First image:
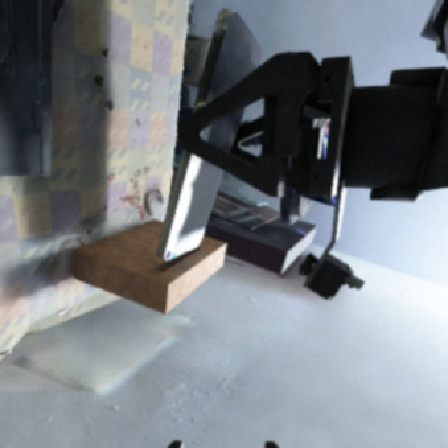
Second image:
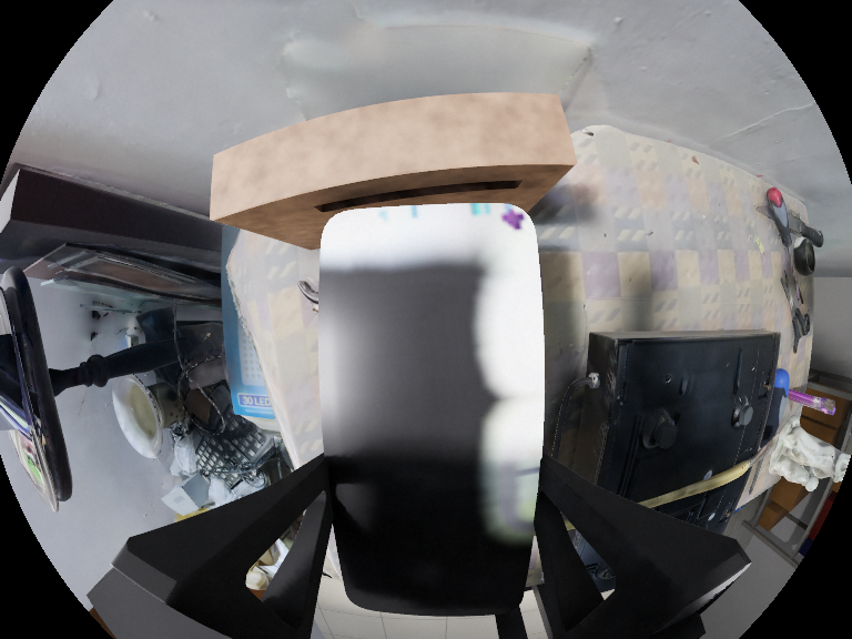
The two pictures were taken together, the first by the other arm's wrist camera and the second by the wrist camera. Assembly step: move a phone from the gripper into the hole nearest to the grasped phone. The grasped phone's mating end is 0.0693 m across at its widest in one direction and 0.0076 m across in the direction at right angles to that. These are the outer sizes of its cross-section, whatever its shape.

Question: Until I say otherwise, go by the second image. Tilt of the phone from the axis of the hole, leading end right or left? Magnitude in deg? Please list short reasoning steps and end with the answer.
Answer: Leading end at (426, 208)
50 mm back along its center line: (430, 363)
If it were straight, that would be at (443, 359)
The difference has a component of 13.3 px left
At about 3.16 px/mm, that's 13.3 / 3.16 = 4.2 mm
Its rear end leans asin(4.2 / 50) = 5° that way, so its leading end points right
Final answer: right, 5°
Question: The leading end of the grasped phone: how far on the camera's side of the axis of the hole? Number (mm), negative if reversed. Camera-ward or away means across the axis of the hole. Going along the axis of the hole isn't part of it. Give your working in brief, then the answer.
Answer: The second image: leading end at (426, 208), hole at (416, 192)
The first image: leading end at (178, 252), hole at (179, 257)
Let g be the gap along the axis, d the offset away from the second image's camera, and s the offset to the right in the second image
s ≈ 2.7 mm
In the second image it looks 5.5 mm out along the axis: 0.94 g + 0.33 d = 5.5
In the first image it looks -0.8 mm across the axis (right is positive): -0.89 d - 0.47 s = -0.8
Solving: g = 6.0 mm, d = -0.5 mm
Final answer: 0.5
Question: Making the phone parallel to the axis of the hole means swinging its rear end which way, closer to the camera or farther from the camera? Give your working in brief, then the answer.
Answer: Leading end at (426, 208)
50 mm back along its center line: (430, 363)
If it were straight, that would be at (443, 359)
The difference has a component of 4.4 px closer to the camera
At about 0.66 px/mm, that's 4.4 / 0.66 = 6.7 mm
Its rear end leans asin(6.7 / 50) = 8° that way, so its leading end points farther from the camera
Final answer: farther
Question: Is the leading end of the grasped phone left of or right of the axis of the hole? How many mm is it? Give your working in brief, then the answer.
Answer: Leading end at (426, 208), hole at (416, 192)
Gap along the axis ≈ 6.0 mm
Pushed straight in, it lands at (424, 191)
Its miss has a component of 8.0 px right
Scale that way ≈ 3.01 px/mm
Offset = 8.0 / 3.01 = 2.7 mm
Final answer: right, 2.7 mm
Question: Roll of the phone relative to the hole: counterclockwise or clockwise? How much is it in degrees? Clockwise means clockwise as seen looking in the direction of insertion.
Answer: 0°
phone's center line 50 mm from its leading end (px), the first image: (196, 195)
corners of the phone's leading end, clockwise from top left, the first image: (156, 258), (190, 243), (197, 247), (165, 262)
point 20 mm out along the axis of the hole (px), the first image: (181, 235)
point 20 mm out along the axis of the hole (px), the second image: (423, 250)
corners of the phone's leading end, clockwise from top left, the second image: (336, 210), (518, 202), (513, 211), (343, 218)
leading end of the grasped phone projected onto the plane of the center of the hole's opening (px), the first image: (178, 258)
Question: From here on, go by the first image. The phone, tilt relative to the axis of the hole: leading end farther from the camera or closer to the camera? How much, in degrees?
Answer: closer, 1°
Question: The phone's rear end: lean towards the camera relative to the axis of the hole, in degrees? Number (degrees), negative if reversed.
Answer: -1
